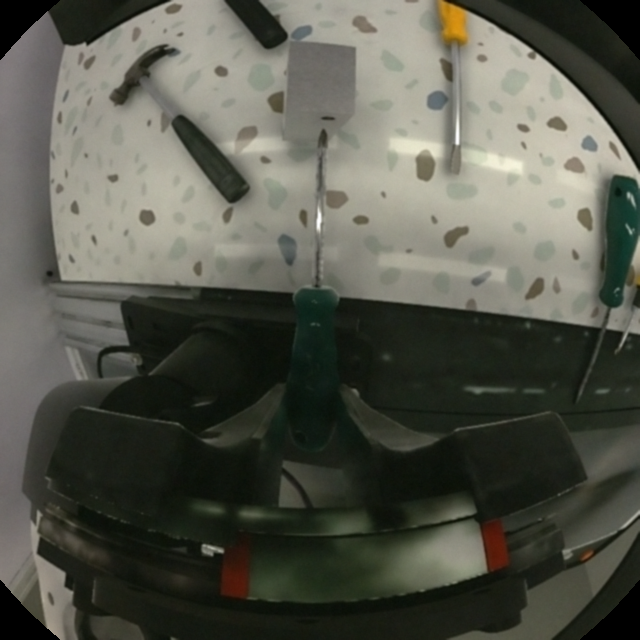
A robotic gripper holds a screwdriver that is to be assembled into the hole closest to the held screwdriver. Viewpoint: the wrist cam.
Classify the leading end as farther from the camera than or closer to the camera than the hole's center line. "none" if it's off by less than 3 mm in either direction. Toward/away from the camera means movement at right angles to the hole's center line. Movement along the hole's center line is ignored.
Farther
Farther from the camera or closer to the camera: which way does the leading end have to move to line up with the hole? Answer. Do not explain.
Closer
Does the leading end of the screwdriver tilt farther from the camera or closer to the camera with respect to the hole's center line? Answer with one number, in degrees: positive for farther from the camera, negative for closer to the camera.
9
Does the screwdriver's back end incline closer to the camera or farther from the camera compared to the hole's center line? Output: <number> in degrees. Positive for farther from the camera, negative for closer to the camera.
-9
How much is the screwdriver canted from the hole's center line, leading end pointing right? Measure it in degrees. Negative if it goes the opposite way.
0
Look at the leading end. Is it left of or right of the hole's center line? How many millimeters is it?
1.8 mm left
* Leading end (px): [323, 128]
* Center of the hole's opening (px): [328, 118]
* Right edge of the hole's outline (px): [335, 118]
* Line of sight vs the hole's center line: 73 deg
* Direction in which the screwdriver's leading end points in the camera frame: [0.04, -0.96, -0.26]
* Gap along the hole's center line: 3.3 mm
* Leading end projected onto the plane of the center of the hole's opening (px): [323, 122]
